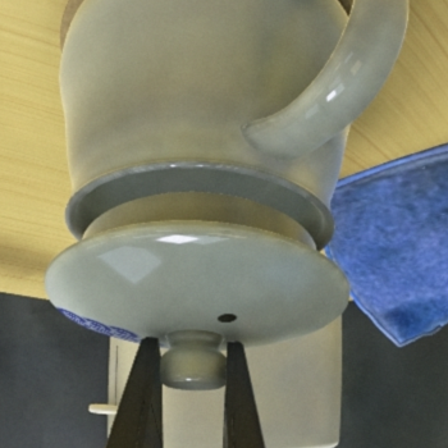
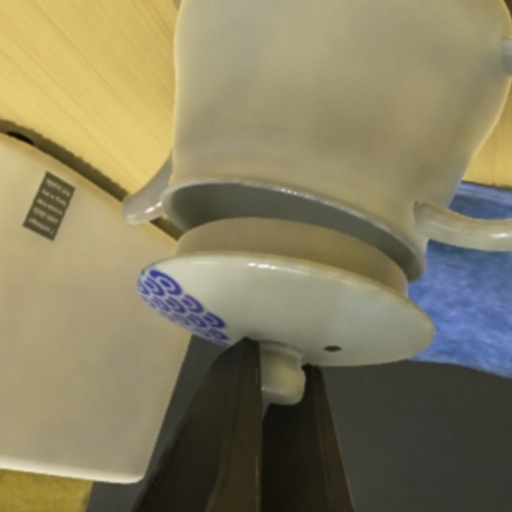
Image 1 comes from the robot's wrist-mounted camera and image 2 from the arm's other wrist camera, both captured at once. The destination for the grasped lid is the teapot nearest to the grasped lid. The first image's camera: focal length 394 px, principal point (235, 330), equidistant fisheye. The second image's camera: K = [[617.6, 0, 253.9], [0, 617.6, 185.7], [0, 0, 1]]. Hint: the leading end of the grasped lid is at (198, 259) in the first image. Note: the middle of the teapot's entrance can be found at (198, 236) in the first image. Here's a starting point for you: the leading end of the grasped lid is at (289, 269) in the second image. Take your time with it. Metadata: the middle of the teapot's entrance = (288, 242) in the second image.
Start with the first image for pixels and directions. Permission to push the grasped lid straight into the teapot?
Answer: Not yet. Tilt the grasped lid's rear end 9 degrees away from the viewer, pivoting on its leading end. Move the grasped lid 3 mm away from the viewer. Then push it straight in.
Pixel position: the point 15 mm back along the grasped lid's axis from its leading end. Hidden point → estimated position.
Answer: (195, 324)
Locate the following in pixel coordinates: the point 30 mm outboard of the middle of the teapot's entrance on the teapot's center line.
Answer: (192, 366)
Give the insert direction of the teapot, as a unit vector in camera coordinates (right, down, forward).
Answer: [0.03, -0.99, 0.15]
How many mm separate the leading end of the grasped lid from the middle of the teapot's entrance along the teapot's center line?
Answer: 7 mm
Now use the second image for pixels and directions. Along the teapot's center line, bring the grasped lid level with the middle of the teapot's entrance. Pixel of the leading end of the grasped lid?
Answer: (297, 241)
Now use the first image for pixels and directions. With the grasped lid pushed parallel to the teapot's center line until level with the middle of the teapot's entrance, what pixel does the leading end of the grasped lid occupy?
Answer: (200, 231)
